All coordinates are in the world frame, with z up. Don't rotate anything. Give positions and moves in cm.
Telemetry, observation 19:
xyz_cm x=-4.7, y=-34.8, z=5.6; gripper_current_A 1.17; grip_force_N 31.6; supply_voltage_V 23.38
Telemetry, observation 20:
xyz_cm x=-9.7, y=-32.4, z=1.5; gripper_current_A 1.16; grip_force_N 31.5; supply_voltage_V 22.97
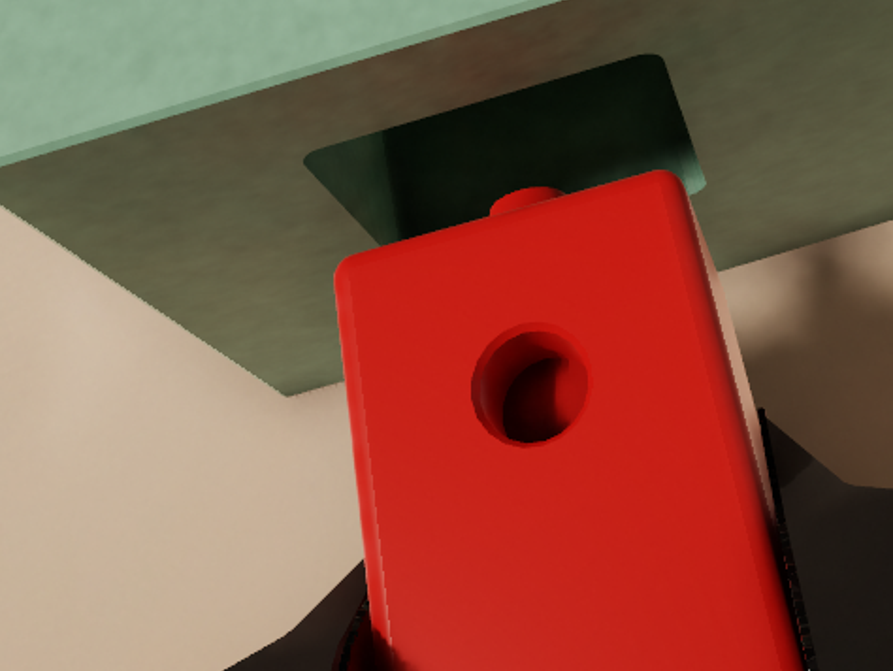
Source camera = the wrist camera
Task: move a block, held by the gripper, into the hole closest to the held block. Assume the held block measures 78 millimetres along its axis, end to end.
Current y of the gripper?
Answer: -32.4 cm
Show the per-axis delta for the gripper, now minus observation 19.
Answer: x=-5.0, y=2.4, z=-4.1
